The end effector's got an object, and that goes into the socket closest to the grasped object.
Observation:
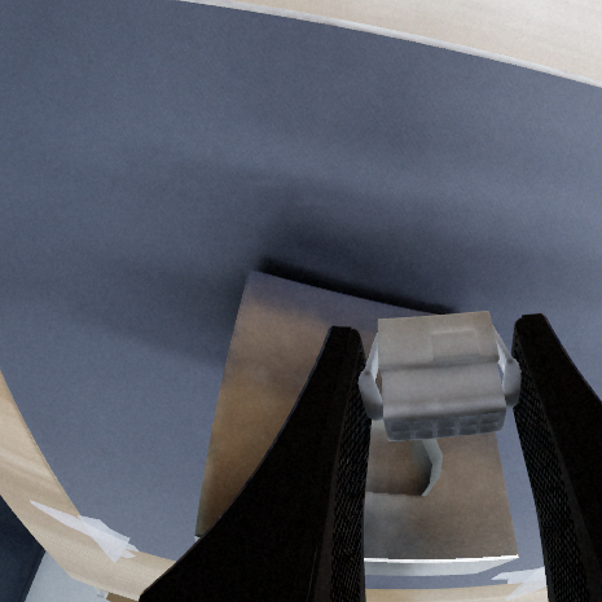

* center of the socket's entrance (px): [375, 442]
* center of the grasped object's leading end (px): [440, 390]
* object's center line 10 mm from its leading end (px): [439, 365]
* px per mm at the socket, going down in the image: 3.2
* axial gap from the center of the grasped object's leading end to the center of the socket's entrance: 34 mm
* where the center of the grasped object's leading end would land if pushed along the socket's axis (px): [388, 449]
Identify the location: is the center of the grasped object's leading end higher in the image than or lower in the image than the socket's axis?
lower
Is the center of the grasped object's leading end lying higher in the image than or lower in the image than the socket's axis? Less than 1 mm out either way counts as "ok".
lower
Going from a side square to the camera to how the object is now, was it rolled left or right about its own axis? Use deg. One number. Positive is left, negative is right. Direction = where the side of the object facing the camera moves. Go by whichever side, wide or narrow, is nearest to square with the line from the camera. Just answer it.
-4
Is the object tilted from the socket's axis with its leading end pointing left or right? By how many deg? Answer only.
right, 24°
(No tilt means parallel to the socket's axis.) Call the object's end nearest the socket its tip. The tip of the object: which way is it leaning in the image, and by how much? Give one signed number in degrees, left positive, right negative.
-24°
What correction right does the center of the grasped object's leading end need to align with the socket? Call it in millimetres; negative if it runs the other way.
-4
